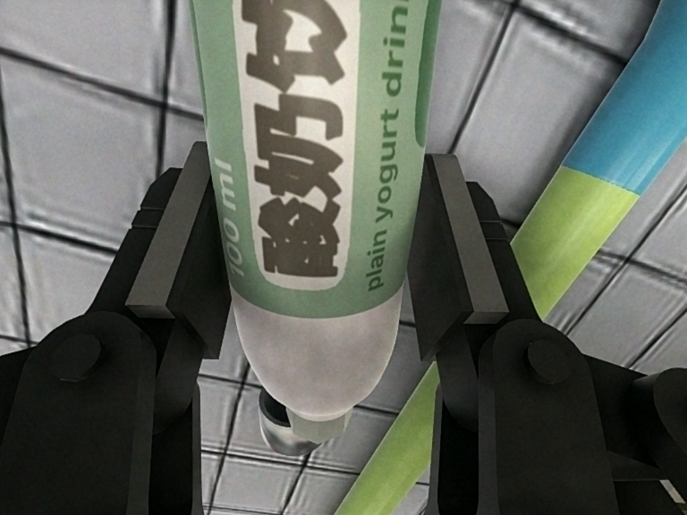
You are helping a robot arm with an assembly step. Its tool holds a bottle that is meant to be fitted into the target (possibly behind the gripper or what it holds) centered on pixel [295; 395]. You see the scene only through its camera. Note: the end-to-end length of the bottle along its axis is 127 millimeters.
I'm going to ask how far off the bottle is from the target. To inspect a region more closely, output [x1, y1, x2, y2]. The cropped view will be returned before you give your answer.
[140, 175, 480, 515]
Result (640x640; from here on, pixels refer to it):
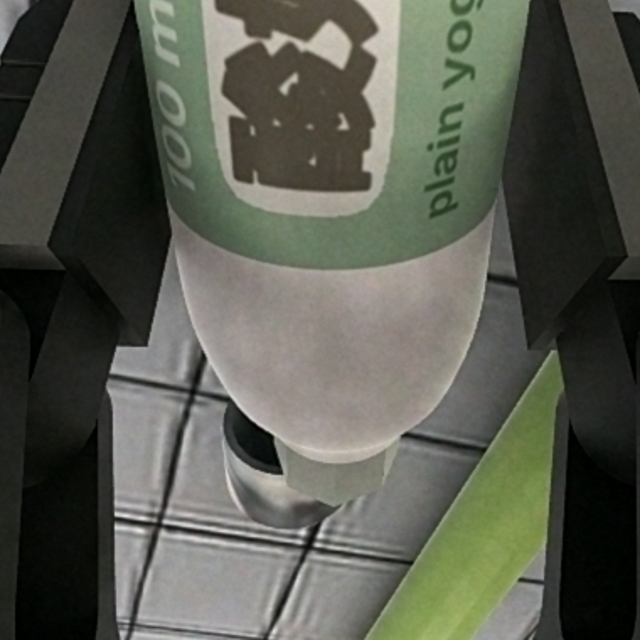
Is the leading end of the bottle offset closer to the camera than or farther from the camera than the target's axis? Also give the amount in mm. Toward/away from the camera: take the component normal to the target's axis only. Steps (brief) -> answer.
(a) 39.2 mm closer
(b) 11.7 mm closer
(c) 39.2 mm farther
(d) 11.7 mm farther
Leading end at (337, 444), target at (292, 414)
Gap along the axis ≈ 5.9 mm
Pushed straight in, it lands at (337, 468)
Its miss has a component of 58.2 px closer to the camera
Scale that way ≈ 4.97 px/mm
Offset = 58.2 / 4.97 = 11.7 mm
Answer: b
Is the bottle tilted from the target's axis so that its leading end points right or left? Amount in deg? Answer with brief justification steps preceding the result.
Leading end at (337, 444)
50 mm back along its center line: (340, 188)
If it were straight, that would be at (335, 174)
The difference has a component of 3.1 px right
At about 8.16 px/mm, that's 3.1 / 8.16 = 0.4 mm
Its rear end leans asin(0.4 / 50) = 0° that way
Answer: 0°
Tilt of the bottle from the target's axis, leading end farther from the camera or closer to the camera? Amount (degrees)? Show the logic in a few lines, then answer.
If it were straight, the bottle would be seen about 38° from end-on
It's seen about 34° from end-on
Its rear end leans 38 - 34 = 4° closer to the camera, so its leading end points farther from the camera
Answer: farther, 4°
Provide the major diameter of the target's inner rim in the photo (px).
121 px
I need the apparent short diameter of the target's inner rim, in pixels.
97 px
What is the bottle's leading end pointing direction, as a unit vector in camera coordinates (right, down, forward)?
[-0.05, 0.86, 0.51]
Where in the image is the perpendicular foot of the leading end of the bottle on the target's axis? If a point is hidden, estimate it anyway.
(291, 390)
